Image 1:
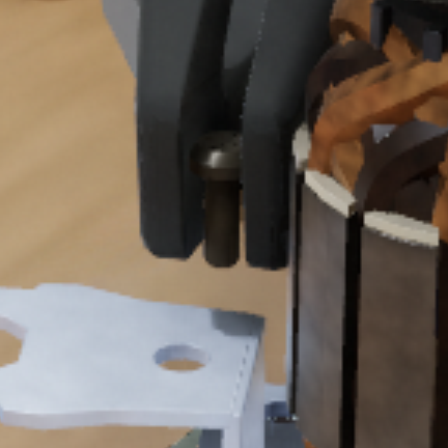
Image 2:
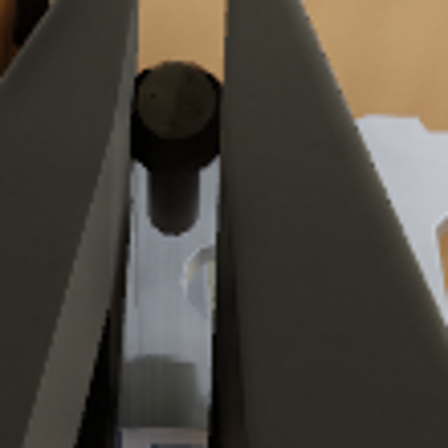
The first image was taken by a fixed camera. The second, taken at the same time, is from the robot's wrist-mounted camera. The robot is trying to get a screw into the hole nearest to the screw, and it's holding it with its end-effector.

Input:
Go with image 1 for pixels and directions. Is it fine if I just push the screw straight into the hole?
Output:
Not yet. Swing the screw's tail end 5.0° to the near side, pivoting on its bottom. Shift the screw 2.9 mm left and 1.1 mm to the near side. Then push it straight in.
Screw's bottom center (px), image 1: (221, 262)
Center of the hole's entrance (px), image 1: (181, 357)
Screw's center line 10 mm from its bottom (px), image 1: (223, 140)
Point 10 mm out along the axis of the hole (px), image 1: (183, 242)
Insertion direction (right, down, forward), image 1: [-0.01, 0.85, 0.53]
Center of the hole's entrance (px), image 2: (222, 280)
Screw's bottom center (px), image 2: (173, 214)
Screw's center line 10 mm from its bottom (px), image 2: (175, 99)
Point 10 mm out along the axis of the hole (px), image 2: (224, 158)
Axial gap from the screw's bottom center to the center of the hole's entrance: 7.7 mm
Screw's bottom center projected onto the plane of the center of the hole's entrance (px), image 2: (173, 308)
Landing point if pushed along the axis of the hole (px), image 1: (219, 350)
